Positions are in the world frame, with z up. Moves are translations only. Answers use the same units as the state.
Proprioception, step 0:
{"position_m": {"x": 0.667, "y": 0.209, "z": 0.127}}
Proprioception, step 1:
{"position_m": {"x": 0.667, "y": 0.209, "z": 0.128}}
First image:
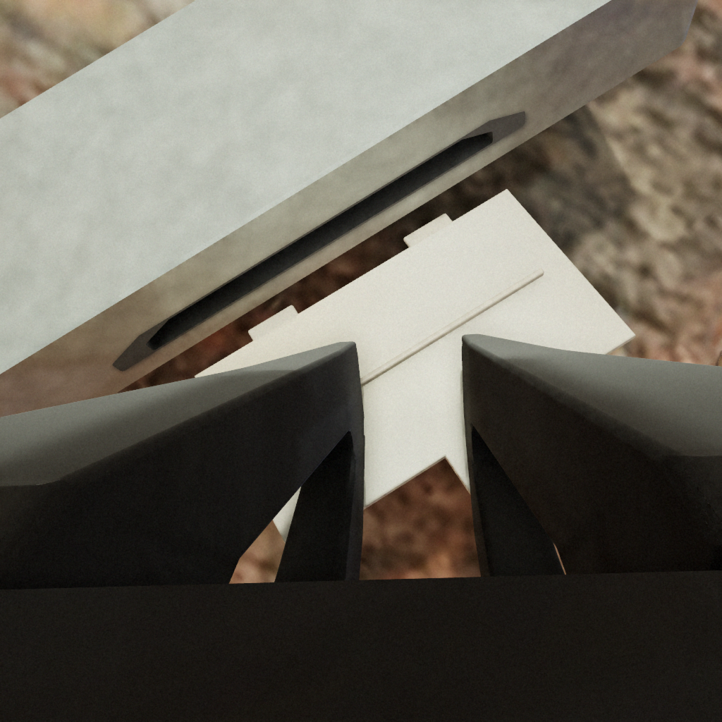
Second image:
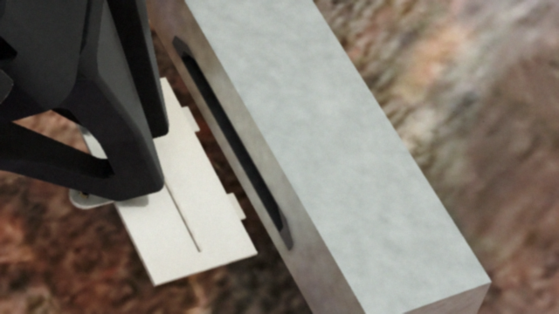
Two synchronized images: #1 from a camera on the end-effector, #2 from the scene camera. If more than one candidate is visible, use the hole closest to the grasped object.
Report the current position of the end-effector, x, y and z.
{"x": 0.667, "y": 0.209, "z": 0.128}
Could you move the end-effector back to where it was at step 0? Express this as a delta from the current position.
{"x": 0.000, "y": 0.000, "z": -0.001}
